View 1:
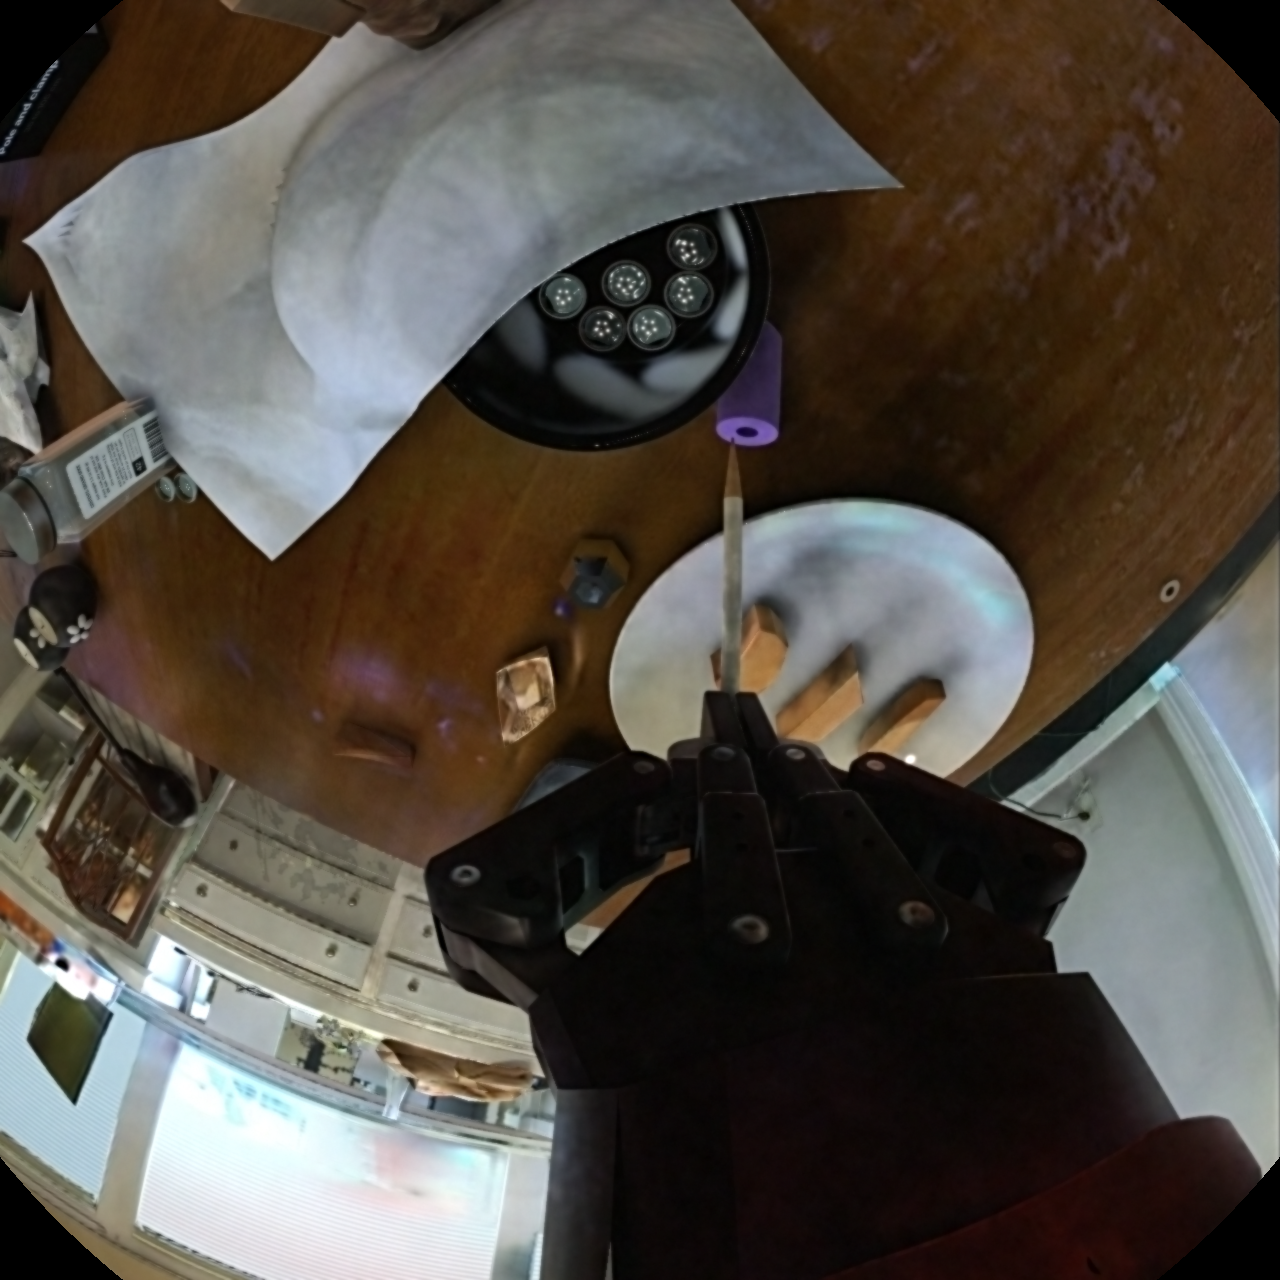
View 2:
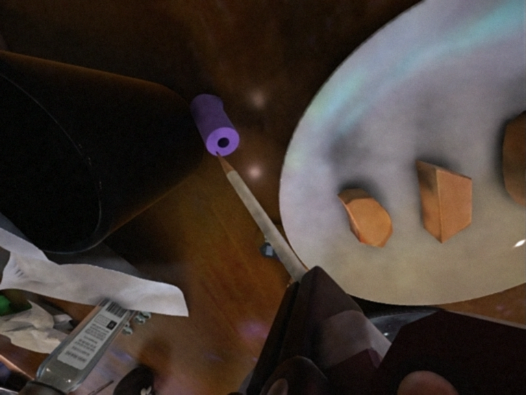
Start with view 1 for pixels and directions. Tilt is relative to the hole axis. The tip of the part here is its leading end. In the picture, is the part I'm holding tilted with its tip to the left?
Yes

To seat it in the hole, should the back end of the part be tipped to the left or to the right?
left

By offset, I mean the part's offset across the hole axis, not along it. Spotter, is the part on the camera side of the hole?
Yes

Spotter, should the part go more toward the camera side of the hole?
No

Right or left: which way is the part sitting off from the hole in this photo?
left

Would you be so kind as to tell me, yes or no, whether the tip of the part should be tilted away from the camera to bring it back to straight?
Yes

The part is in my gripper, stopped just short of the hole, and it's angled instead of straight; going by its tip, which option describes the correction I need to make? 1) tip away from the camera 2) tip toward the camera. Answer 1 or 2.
1
